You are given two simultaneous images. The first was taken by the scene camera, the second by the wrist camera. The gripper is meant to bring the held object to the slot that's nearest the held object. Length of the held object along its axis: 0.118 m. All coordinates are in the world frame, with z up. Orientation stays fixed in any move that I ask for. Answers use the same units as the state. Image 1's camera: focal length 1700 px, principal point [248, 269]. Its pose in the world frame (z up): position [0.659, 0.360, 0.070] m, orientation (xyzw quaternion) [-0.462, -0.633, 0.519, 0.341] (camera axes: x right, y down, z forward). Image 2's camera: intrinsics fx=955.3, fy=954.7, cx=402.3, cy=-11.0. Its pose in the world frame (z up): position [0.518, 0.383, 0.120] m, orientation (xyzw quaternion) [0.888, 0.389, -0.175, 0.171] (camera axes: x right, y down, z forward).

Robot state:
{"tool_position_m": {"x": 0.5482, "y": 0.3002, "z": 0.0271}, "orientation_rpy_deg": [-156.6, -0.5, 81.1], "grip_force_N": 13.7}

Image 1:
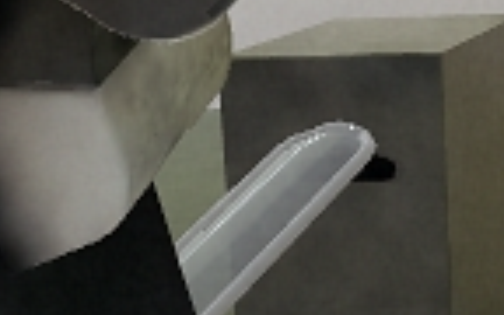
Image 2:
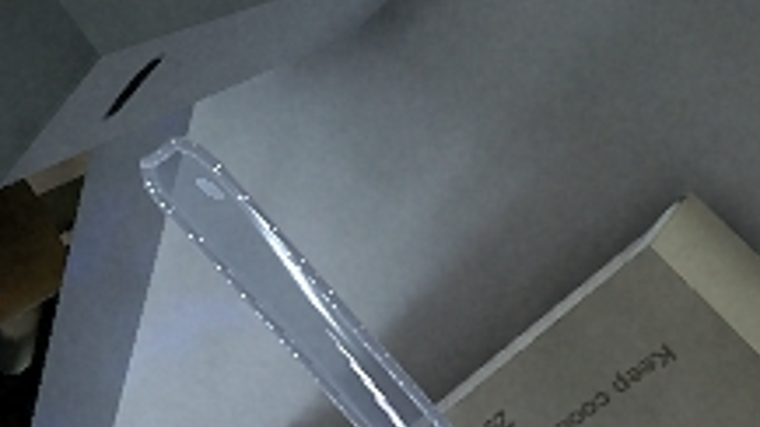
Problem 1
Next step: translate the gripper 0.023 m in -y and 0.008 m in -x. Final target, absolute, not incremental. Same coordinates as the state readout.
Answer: {"x": 0.5402, "y": 0.2772, "z": 0.0271}
